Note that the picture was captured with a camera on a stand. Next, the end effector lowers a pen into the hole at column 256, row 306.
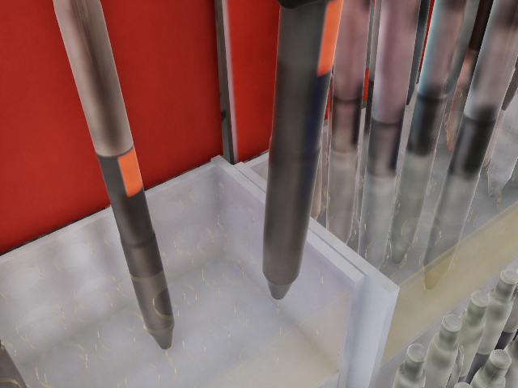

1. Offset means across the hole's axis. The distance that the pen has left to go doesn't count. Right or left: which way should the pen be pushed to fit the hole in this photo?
It should be pushed to the left.

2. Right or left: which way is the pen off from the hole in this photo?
It's off to the right.

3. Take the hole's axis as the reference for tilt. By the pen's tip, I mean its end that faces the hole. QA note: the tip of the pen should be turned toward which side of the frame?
Right

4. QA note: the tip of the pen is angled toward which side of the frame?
Left

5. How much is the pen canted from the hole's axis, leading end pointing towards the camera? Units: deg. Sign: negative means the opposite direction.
-5

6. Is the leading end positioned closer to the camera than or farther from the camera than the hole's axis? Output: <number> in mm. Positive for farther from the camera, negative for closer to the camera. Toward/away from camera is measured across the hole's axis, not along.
1.3

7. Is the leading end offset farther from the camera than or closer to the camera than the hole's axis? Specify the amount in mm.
farther, 1.3 mm
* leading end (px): (277, 296)
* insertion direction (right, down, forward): [0.01, 0.75, 0.66]
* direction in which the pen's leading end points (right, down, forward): [-0.04, 0.69, 0.72]
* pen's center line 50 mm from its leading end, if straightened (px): (281, 157)
